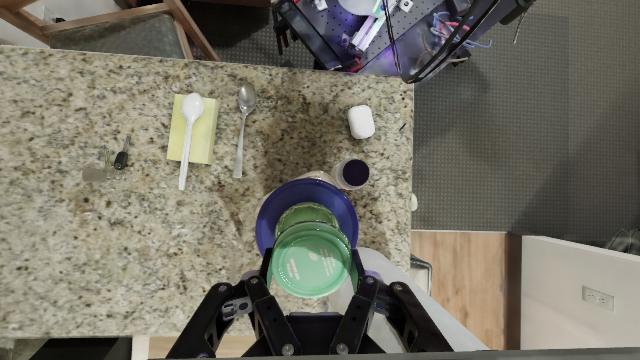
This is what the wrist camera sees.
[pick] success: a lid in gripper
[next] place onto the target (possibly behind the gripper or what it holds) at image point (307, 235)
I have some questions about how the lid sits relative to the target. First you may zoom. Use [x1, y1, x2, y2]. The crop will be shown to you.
[240, 170, 400, 330]
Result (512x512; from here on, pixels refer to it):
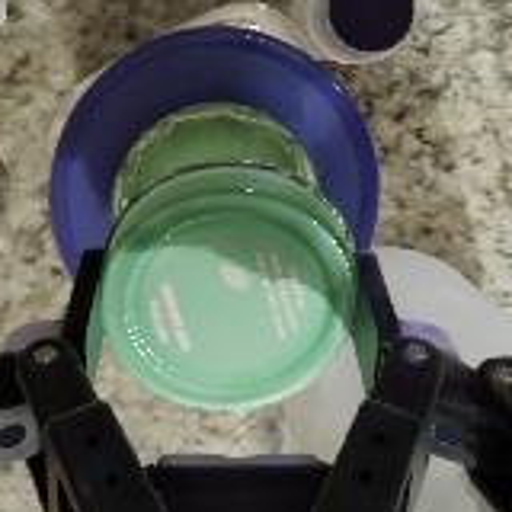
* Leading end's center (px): (229, 273)
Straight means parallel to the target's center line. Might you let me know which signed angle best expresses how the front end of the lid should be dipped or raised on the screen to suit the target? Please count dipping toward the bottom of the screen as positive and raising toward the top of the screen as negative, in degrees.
+18°
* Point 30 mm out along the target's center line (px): (219, 234)
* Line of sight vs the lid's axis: 35 degrees
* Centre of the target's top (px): (216, 210)
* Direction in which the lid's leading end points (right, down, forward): [-0.05, -0.28, 0.96]
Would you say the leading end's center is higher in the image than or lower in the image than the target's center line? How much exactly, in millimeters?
12 mm lower
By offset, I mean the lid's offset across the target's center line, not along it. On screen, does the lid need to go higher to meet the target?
Yes
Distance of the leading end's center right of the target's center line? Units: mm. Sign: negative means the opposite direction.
3
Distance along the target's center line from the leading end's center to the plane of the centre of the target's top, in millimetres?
Hard to tell when looking along the axis: roughly 10 to 34 mm. A side view would settle it.
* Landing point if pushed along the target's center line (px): (226, 247)
